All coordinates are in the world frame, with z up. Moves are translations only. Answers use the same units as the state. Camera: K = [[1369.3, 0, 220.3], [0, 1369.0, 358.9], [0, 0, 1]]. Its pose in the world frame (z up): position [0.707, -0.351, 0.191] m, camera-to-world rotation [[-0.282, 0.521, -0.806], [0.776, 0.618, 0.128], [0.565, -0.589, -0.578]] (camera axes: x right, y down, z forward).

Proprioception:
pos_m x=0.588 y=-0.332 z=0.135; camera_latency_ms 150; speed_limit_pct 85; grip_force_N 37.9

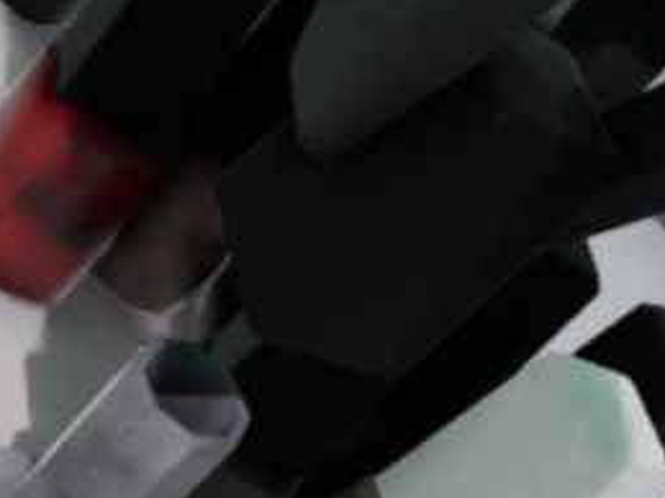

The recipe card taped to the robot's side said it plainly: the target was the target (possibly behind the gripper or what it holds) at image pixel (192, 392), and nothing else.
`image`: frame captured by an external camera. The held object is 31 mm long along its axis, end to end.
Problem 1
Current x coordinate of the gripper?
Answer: 0.588 m
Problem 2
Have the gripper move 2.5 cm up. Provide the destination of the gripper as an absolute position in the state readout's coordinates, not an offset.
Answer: x=0.588 y=-0.332 z=0.160
